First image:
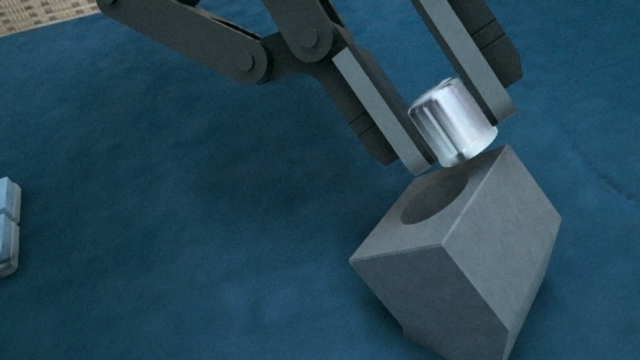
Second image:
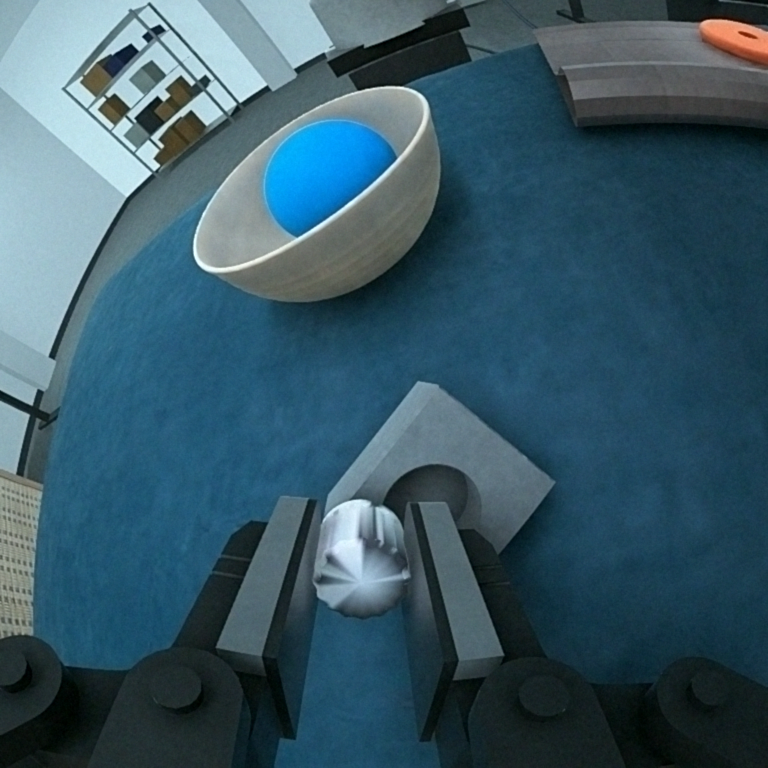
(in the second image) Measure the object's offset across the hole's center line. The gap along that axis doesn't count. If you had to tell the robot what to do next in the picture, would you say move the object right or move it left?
I'd say move it right.

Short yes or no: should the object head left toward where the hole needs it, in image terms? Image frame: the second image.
No

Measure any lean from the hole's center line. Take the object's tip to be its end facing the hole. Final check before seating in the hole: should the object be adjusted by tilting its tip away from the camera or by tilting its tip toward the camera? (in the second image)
It should be adjusted by tilting its tip 2.1° toward the camera.

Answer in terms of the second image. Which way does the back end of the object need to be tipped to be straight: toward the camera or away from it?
The back end needs to be tipped away from the camera.
